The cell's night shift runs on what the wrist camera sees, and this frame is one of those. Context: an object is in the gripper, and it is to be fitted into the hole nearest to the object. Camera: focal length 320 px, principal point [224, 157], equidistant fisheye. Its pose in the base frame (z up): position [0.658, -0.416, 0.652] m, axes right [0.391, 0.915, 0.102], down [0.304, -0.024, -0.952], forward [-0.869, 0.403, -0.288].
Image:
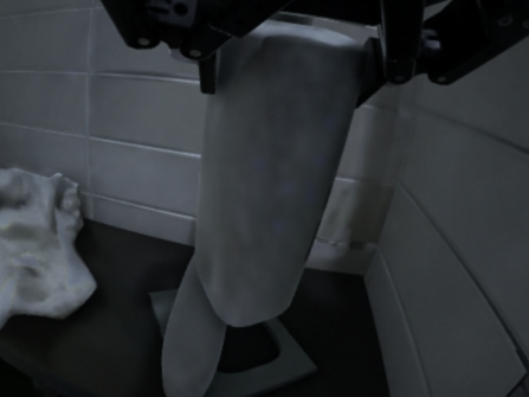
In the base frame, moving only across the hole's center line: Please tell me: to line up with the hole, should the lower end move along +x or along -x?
+x

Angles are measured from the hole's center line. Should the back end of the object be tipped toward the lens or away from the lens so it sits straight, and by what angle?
Away from the lens, 10.9°

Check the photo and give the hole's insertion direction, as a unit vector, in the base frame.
[0.00, 0.00, -1.00]

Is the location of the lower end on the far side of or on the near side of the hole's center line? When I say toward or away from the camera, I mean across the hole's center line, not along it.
Far side

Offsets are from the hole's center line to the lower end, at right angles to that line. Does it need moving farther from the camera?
No.

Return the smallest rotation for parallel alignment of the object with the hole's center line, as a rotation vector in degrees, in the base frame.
[-5, -10, 0]
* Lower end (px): [239, 283]
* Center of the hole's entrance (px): [231, 329]
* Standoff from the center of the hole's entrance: 36 mm
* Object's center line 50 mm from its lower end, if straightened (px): [248, 228]
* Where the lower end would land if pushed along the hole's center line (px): [234, 315]
